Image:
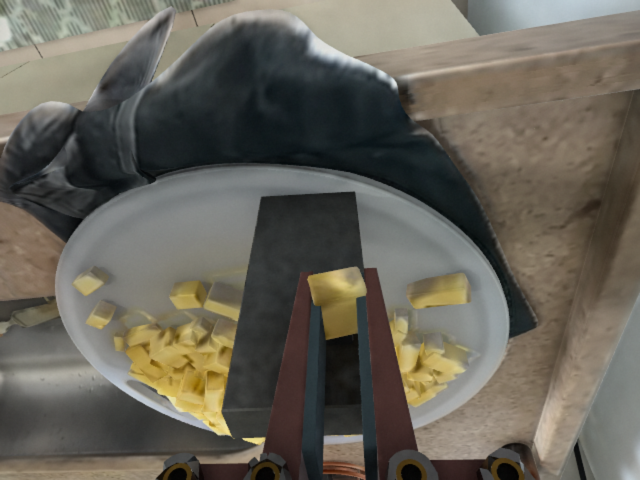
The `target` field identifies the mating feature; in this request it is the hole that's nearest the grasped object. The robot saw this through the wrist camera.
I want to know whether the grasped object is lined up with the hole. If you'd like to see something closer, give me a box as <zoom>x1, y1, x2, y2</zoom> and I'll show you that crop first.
<zoom>240, 210, 440, 410</zoom>
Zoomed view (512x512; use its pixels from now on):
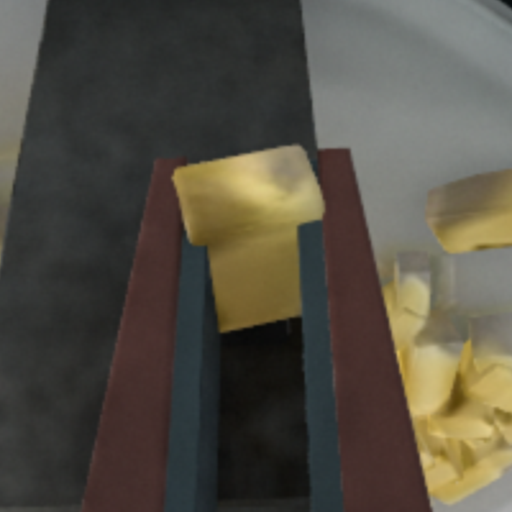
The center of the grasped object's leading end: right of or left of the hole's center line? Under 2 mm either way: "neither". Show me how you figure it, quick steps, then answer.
Leading end at [253, 287], hole at [211, 296]
Gap along the axis ≈ 7.4 mm
Pushed straight in, it lands at [255, 320]
Its miss has a component of 42.5 px right
Scale that way ≈ 7.01 px/mm
Offset = 42.5 / 7.01 = 6.1 mm
=> Right
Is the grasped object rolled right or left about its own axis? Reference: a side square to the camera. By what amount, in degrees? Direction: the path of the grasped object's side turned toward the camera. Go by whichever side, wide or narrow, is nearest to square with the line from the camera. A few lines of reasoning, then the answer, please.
Across its leading end, its midline runs from [190, 300] to [316, 274]
Square to the camera, that would run from [189, 290] to [318, 284]
So it's rolled about 12° right
=> 12° right
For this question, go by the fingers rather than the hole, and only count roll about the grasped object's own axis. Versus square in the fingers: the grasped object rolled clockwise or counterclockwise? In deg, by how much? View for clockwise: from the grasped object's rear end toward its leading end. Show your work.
Across its leading end, its midline runs from [190, 300] to [316, 274]
Square in the fingers, that would run from [189, 288] to [318, 286]
So it's rolled about 14° counterclockwise
=> 14° counterclockwise
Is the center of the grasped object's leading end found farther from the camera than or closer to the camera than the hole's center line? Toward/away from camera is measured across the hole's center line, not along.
Closer
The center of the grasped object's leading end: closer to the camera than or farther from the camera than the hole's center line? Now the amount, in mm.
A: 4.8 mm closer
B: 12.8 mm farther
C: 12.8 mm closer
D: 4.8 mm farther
A
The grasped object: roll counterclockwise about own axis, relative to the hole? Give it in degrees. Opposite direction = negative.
12
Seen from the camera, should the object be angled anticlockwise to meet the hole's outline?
No
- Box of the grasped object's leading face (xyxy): [181, 238, 330, 340]
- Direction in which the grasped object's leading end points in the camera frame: [0.06, 0.76, 0.65]
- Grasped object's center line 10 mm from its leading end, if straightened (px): [251, 238]
